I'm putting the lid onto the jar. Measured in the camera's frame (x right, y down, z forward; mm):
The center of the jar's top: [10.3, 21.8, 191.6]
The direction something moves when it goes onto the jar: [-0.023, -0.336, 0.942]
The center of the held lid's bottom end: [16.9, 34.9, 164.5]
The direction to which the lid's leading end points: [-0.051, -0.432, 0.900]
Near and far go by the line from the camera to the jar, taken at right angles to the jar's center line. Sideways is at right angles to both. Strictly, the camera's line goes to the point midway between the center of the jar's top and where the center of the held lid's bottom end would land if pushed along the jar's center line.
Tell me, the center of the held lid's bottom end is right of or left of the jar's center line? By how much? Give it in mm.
Right, 5.2 mm
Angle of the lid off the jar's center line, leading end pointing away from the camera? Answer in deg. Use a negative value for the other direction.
-6.2
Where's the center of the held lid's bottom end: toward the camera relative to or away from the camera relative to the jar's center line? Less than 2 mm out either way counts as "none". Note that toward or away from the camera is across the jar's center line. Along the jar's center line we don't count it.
Away
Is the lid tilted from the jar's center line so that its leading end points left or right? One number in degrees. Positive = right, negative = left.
-0.4
